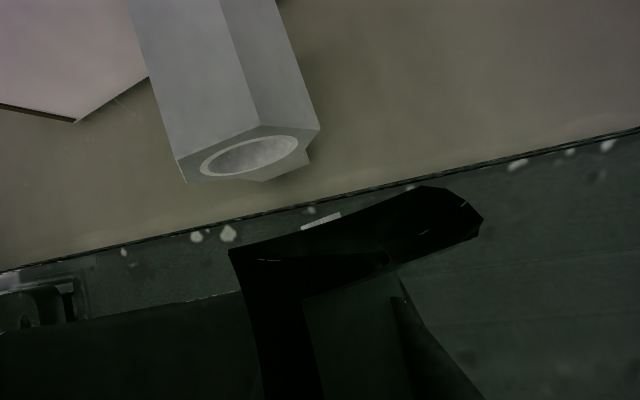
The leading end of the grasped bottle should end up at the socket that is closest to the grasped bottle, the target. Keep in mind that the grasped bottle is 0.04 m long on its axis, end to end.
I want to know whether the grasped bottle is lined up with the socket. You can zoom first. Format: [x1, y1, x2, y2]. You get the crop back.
[110, 0, 430, 320]
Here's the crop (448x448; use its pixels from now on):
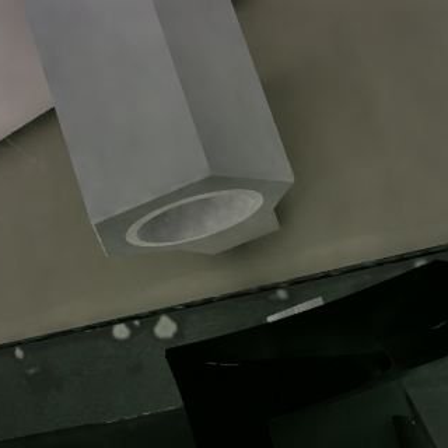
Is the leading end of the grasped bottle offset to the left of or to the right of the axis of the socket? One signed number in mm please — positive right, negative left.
+12.7
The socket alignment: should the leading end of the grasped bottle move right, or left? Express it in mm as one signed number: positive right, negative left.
-12.7
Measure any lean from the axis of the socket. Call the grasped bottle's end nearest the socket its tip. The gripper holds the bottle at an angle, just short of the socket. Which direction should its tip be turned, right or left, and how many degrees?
Right, 2 degrees
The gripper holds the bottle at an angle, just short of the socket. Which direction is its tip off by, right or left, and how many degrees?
Left, 2 degrees
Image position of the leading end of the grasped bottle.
(293, 307)
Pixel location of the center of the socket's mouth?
(197, 220)
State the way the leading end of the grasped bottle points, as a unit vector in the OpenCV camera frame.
[-0.36, -0.93, 0.08]
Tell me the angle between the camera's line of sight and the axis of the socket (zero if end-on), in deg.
73
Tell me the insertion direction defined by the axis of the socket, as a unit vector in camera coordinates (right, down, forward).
[-0.33, -0.94, 0.08]
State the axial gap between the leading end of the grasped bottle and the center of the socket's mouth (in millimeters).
23.0
